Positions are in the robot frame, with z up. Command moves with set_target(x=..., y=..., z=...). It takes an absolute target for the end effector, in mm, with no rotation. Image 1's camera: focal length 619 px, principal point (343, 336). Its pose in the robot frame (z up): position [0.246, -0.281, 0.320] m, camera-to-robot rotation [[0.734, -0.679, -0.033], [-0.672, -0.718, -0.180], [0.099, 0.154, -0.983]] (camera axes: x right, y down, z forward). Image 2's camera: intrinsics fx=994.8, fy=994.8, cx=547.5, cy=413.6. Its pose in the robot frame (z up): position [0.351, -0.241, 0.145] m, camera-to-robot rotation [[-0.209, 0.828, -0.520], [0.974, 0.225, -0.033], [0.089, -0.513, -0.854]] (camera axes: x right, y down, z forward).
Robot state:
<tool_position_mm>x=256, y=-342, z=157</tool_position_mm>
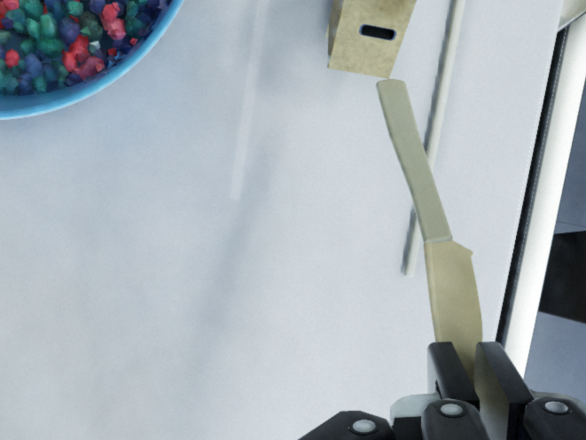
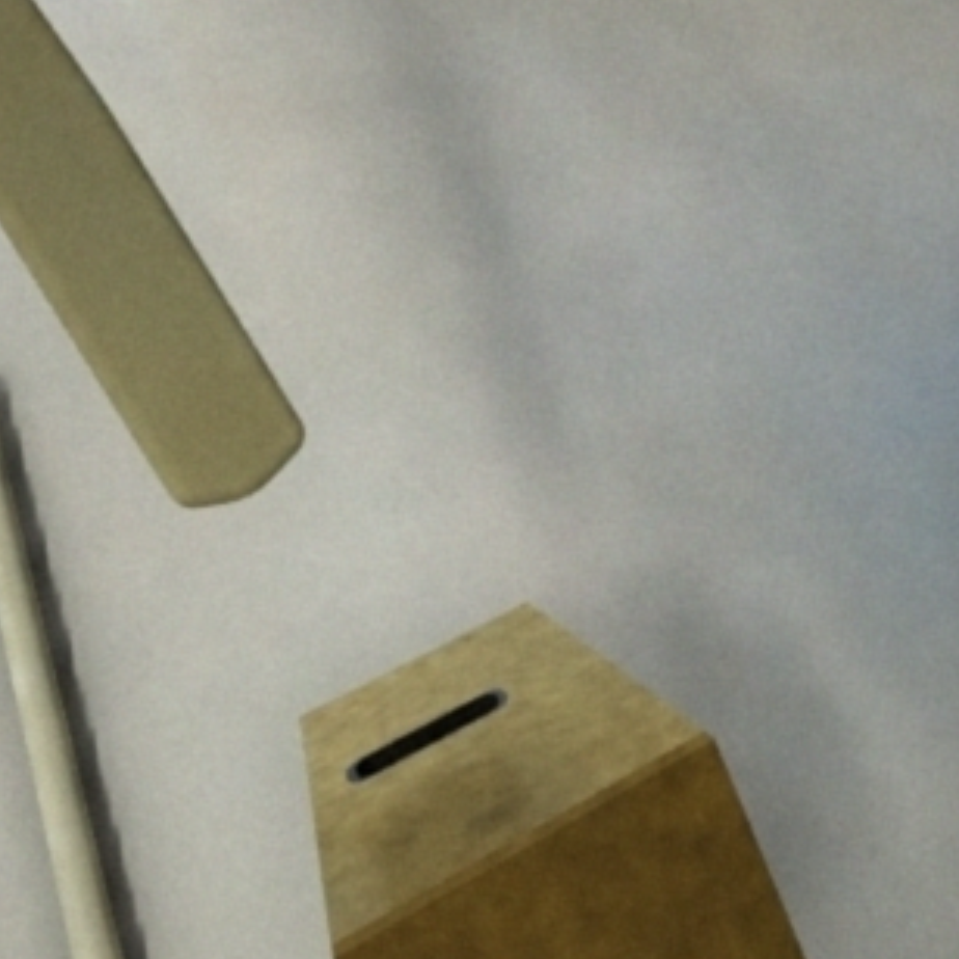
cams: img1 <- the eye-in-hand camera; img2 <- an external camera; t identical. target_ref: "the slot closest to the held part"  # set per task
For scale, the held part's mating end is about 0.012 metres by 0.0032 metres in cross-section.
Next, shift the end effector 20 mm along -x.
set_target(x=236, y=-342, z=157)
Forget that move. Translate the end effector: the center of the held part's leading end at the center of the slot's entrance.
set_target(x=269, y=-324, z=144)
